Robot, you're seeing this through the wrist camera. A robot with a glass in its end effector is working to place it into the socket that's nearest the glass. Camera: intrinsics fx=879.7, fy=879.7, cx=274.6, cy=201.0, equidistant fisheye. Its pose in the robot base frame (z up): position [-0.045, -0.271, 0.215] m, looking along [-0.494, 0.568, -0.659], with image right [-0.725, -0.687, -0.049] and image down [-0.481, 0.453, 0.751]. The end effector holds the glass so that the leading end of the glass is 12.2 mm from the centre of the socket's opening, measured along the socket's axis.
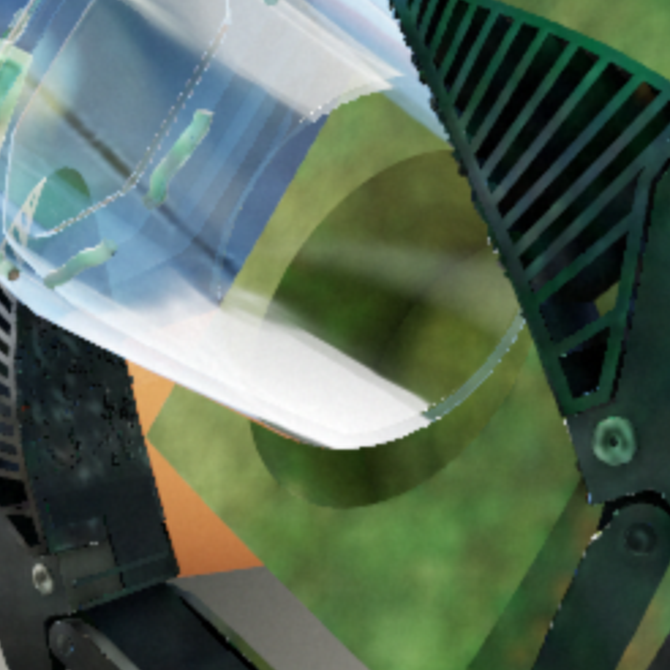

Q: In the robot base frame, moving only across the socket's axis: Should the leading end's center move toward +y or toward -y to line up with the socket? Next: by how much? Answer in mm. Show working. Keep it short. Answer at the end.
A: Move toward the bottom of the picture ≈ 9.0 mm, along [0.00, 0.74, 0.67]
Move further from the camera ≈ 0.0 mm, along [0.00, 0.67, -0.74]
y: 9.0 × 0.74 + 0.0 × 0.67 = 6.7 mm
Answer: 6.7 mm +y

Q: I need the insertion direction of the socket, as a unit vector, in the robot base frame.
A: [-1.00, 0.00, 0.00]

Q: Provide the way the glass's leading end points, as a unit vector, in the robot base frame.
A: [-0.97, 0.16, -0.19]

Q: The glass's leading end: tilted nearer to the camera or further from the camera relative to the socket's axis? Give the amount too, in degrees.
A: 14° further

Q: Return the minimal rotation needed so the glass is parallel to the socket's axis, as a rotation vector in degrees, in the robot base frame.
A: [0, 11, 9]

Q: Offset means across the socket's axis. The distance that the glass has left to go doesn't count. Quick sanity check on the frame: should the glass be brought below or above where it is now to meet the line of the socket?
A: Below

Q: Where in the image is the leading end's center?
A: x=363, y=250

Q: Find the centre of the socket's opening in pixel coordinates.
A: x=380, y=318

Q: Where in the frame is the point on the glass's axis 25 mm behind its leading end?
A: x=282, y=196

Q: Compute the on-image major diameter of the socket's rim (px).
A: 392

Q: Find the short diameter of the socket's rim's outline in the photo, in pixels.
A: 252

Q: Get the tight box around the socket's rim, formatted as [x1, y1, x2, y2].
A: [247, 149, 547, 507]

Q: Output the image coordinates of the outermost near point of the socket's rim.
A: x=502, y=402

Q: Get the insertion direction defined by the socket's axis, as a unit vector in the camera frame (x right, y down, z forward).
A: [0.72, 0.48, 0.49]

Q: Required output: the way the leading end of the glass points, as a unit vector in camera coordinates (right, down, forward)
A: [0.60, 0.40, 0.69]

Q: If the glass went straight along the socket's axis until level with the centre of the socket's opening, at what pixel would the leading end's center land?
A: x=405, y=279
